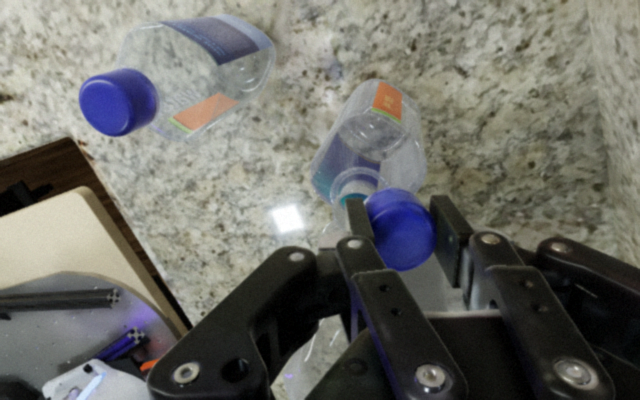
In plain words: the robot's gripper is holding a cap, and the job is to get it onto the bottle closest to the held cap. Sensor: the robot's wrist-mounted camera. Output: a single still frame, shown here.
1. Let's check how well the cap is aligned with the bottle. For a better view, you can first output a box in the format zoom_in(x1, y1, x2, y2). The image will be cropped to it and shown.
zoom_in(290, 100, 520, 330)
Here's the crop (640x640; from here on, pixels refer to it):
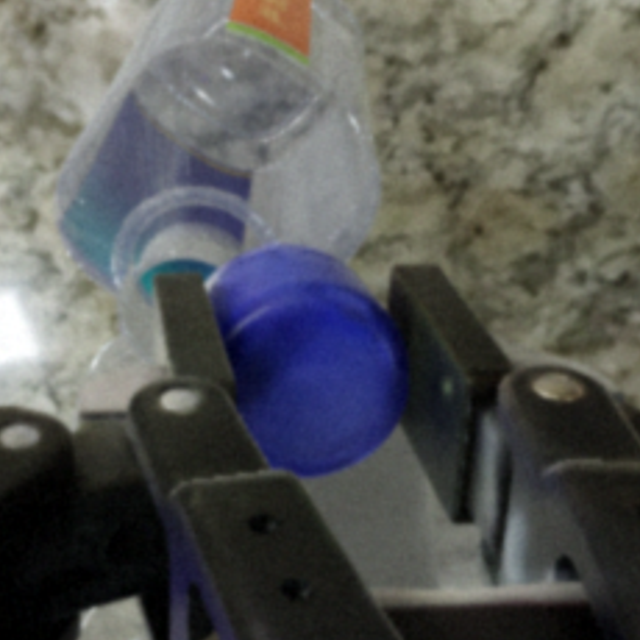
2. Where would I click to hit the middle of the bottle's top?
(187, 314)
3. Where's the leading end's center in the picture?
(280, 335)
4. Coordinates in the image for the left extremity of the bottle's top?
(116, 303)
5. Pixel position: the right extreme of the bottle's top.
(259, 325)
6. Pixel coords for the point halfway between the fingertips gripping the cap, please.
(289, 328)
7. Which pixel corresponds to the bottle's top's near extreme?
(195, 249)
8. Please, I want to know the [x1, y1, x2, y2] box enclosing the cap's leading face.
[185, 242, 376, 424]
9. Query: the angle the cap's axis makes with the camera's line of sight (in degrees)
21.5
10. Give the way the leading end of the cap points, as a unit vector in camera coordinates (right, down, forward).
[-0.01, -0.27, 0.96]
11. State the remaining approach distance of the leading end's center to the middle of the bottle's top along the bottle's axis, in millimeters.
14.6 mm
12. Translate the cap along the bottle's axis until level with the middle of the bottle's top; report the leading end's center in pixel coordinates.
(283, 293)
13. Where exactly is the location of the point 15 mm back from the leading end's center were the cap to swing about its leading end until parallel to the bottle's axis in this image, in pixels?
(277, 385)
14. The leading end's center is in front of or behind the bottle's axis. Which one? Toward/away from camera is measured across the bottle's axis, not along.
in front
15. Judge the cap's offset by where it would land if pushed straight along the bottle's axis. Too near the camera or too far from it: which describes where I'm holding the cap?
Too near the camera.
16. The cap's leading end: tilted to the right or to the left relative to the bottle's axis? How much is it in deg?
10.3 deg left
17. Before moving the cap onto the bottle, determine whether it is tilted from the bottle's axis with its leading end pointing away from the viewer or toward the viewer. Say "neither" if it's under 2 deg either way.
away
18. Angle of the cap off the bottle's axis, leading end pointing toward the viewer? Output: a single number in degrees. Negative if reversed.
-12.0
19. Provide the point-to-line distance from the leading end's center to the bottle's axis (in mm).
17.3
